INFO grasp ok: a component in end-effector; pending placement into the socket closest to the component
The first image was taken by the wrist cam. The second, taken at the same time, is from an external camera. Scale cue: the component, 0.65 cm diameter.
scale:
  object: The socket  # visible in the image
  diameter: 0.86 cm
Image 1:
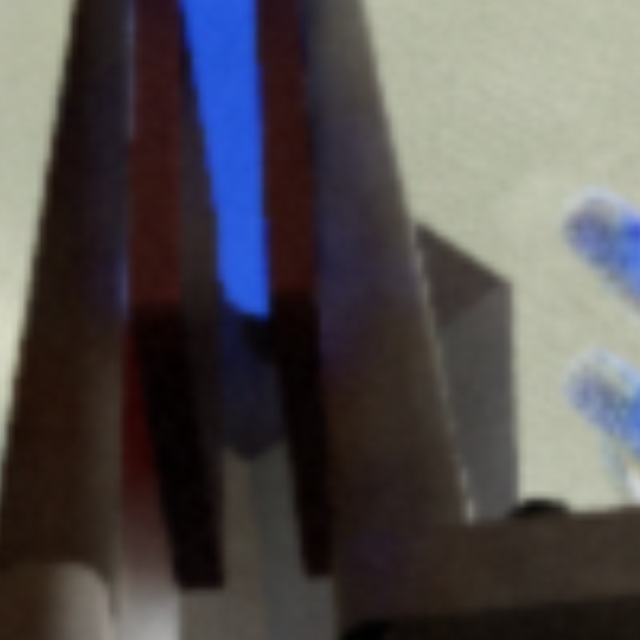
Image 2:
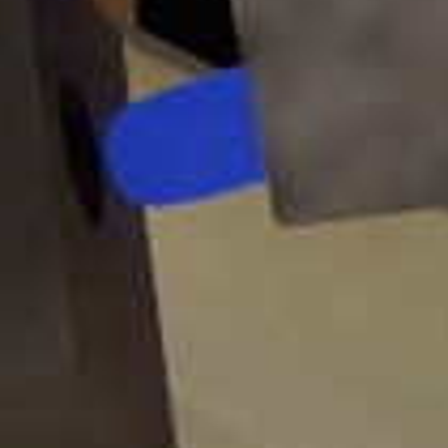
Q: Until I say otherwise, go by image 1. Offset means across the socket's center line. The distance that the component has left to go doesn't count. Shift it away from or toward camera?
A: Toward
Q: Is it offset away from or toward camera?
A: Away
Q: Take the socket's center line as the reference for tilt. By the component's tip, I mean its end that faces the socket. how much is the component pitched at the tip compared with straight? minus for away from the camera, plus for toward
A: -3.7°
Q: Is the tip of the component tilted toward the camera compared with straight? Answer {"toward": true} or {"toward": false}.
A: {"toward": false}
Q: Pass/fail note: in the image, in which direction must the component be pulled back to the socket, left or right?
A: Right
